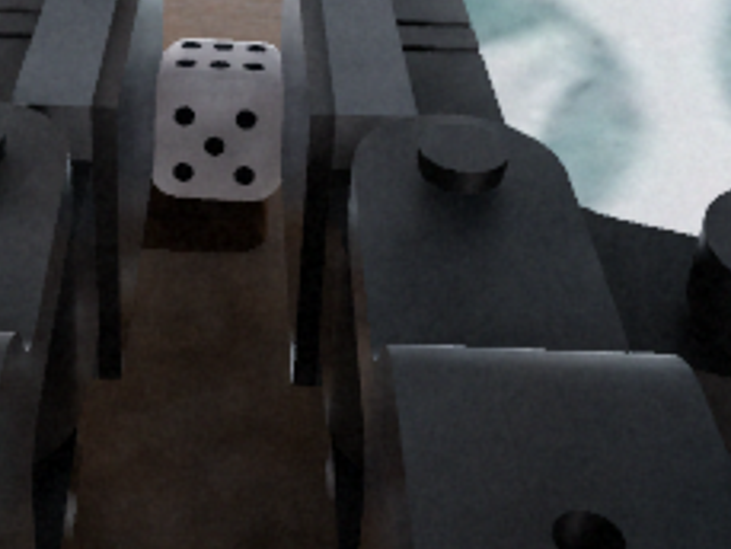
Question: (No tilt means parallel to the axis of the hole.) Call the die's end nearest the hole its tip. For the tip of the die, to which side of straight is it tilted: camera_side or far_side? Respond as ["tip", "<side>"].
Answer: ["tip", "camera_side"]
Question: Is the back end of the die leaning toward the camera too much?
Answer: No
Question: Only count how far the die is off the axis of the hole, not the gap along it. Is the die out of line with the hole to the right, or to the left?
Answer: right
